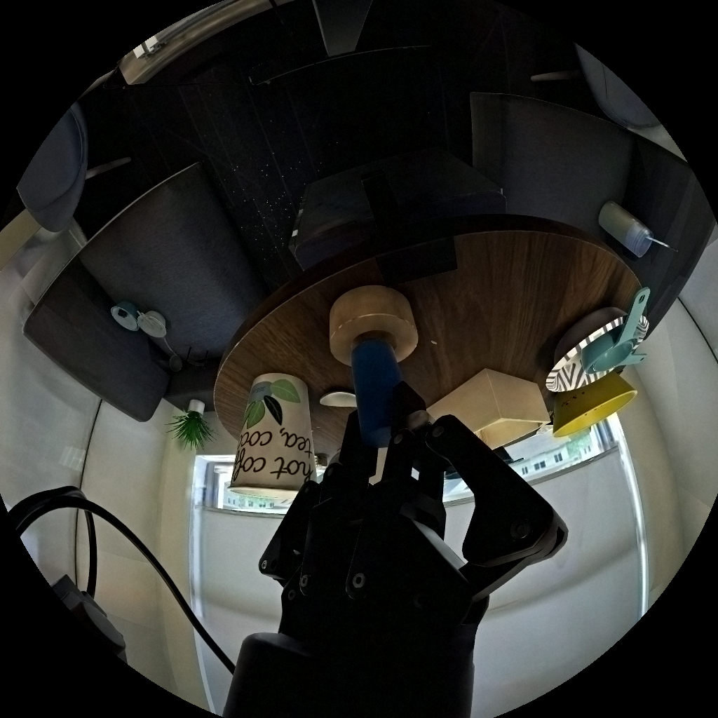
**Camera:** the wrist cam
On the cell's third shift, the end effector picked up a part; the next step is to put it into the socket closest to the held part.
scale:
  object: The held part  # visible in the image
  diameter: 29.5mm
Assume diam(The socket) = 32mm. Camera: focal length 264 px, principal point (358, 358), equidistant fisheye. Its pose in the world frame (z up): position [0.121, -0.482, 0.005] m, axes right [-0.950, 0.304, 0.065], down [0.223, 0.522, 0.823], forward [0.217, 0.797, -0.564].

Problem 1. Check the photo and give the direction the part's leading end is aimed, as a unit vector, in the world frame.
[0.09, 0.09, -0.99]
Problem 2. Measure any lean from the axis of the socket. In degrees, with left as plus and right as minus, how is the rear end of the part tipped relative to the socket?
-4.1°
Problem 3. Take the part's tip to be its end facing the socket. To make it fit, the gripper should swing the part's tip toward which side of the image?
Right
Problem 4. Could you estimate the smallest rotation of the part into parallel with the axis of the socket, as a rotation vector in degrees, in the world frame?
[-5, 5, 0]
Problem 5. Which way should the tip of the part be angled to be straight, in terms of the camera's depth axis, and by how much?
Toward the camera, 5.9°
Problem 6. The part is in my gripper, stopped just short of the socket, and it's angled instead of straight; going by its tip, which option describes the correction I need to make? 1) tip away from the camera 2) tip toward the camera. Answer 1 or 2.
2
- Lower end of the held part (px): (372, 355)
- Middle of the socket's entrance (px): (374, 345)
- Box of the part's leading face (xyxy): [350, 339, 393, 369]
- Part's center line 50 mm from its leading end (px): (386, 422)
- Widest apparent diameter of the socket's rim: 47 px
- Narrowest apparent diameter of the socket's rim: 28 px
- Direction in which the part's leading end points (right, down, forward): [-0.12, -0.75, 0.65]
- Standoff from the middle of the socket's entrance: 8 mm
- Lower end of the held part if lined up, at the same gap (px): (375, 355)
